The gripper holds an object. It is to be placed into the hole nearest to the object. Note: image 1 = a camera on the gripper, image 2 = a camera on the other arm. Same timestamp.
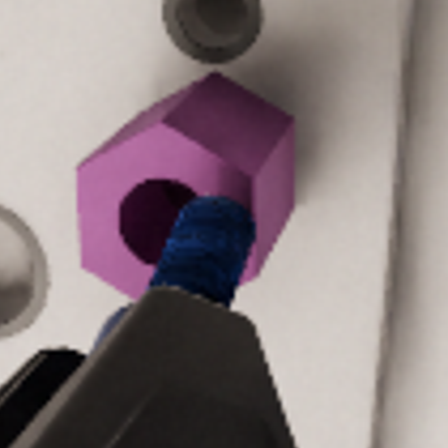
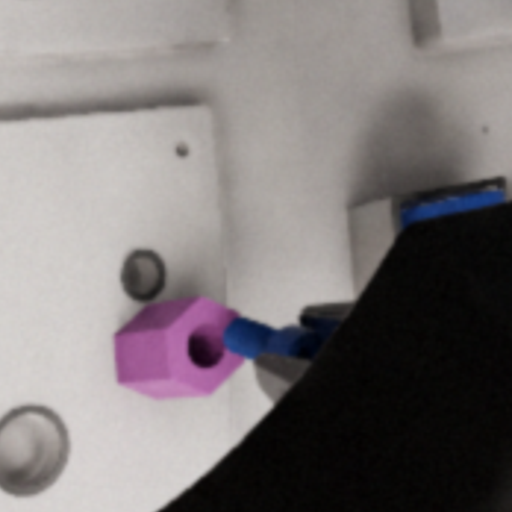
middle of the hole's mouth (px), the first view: (164, 224)
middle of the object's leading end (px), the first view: (218, 225)
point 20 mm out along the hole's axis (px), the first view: (106, 294)
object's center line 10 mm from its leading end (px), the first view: (194, 284)
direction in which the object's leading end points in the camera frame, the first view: [0.29, -0.49, 0.82]
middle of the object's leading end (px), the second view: (236, 334)
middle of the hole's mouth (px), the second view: (206, 345)
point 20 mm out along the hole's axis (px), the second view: (255, 339)
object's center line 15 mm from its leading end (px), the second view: (273, 348)
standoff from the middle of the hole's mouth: 3 mm
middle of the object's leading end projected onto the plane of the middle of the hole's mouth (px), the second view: (230, 334)
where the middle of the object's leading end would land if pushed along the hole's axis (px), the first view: (224, 216)

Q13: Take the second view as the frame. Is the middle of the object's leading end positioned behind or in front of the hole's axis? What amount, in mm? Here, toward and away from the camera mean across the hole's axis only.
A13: 6 mm behind

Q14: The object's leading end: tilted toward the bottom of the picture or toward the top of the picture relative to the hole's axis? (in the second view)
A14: up
